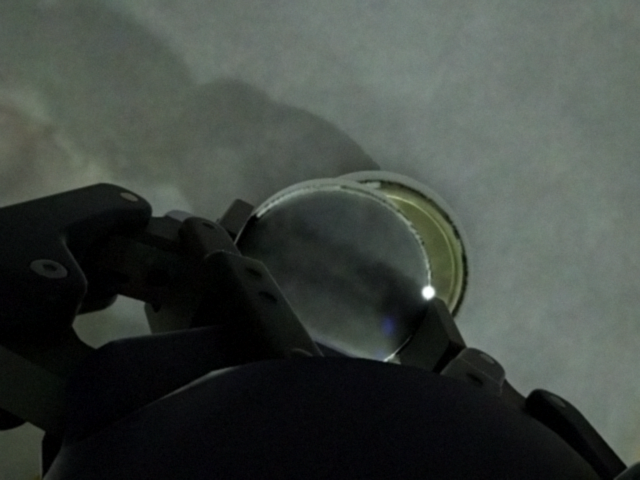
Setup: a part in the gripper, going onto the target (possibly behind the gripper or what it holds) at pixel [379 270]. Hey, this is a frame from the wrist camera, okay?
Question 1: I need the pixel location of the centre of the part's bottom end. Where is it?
(329, 274)
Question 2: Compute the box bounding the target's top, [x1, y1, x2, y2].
[295, 186, 463, 355]
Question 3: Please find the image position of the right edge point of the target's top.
(464, 270)
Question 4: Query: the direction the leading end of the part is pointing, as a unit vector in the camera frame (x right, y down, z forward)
[0.01, -0.26, 0.97]
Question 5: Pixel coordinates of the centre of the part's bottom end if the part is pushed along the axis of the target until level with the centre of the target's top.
(328, 272)
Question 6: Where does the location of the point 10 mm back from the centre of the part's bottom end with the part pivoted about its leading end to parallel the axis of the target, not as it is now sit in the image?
(329, 275)
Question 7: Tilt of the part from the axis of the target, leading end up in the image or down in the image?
up
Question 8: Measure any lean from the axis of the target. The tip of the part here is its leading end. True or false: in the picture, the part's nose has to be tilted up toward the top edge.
False
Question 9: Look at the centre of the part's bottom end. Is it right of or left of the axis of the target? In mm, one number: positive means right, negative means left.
-18
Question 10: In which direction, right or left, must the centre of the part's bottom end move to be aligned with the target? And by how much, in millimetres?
18 mm right
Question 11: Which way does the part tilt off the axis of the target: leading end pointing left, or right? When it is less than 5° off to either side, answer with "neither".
neither
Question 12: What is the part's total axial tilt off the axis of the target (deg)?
16.5
